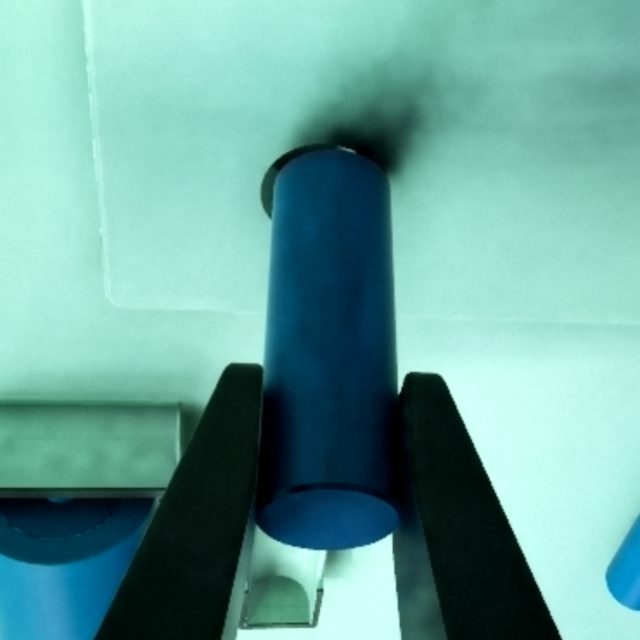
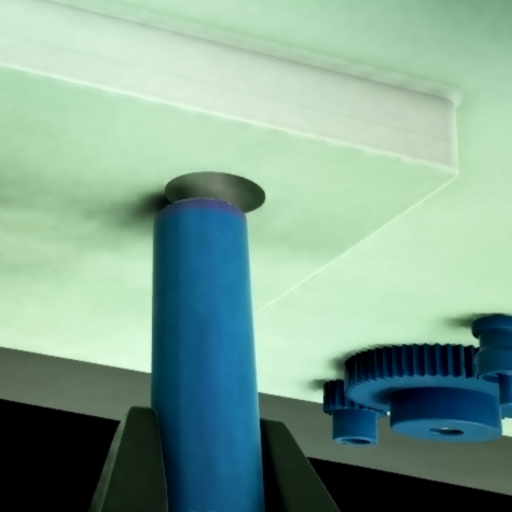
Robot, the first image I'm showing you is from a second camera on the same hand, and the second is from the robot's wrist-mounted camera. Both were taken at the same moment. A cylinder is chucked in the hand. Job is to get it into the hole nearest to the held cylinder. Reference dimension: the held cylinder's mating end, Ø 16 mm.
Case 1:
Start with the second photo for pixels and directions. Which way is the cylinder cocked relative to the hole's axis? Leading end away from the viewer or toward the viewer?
Away
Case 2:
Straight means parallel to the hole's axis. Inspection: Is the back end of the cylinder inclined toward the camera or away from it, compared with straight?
The back end is inclined 7° toward the camera.
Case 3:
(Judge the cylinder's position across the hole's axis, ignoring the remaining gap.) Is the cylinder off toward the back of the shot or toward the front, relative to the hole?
Toward the back
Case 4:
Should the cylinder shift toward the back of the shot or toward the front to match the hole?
Toward the front
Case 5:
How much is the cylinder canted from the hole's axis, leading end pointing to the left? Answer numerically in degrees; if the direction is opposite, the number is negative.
5
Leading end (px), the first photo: [332, 189]
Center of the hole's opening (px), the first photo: [320, 193]
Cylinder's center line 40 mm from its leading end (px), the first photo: [329, 443]
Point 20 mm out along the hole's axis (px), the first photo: [329, 289]
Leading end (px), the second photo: [199, 221]
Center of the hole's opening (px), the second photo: [214, 195]
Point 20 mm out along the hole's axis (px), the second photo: [205, 308]
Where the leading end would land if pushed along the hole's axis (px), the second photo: [201, 202]
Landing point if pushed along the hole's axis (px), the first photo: [331, 174]
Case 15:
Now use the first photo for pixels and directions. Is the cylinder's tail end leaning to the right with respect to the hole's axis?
No
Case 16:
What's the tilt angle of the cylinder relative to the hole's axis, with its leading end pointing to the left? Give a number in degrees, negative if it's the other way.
-5
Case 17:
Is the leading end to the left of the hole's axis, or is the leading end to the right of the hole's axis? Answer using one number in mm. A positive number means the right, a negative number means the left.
2
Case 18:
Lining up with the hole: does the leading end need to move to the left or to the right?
Left
